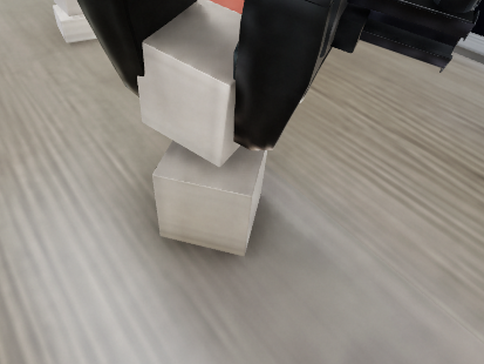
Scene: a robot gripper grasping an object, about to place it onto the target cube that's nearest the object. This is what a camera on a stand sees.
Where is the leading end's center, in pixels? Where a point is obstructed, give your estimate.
x=208, y=118
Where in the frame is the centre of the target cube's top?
x=215, y=152
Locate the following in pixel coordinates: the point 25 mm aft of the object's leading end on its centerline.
x=213, y=47
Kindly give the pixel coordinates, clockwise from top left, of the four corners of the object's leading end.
x=141, y=122, x=198, y=78, x=269, y=114, x=219, y=168
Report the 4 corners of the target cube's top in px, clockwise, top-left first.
x=185, y=116, x=270, y=133, x=252, y=196, x=150, y=174
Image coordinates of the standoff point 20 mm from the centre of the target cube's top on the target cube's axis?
x=216, y=94
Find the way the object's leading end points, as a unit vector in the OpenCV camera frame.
[-0.11, 0.65, 0.75]
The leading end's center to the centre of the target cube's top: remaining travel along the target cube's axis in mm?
5 mm
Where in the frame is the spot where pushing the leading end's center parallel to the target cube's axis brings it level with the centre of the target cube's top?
x=208, y=130
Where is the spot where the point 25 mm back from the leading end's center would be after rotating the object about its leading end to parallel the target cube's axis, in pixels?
x=208, y=41
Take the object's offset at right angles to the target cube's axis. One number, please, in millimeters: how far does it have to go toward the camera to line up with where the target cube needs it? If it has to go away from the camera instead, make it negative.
+10 mm
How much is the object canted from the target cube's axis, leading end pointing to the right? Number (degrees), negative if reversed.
-3
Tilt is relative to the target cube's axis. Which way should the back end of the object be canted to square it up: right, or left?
It should be canted left.
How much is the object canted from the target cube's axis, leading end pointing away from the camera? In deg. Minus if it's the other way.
7
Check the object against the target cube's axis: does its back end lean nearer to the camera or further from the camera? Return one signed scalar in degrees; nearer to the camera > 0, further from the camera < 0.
7
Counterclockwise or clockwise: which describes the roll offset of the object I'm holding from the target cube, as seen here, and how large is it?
Clockwise, 19°.
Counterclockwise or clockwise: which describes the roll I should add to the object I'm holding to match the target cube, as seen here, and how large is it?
Counterclockwise, 19°.
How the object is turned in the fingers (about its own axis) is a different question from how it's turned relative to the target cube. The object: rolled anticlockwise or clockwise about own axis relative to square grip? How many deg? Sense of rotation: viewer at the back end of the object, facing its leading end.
Clockwise, 7 degrees
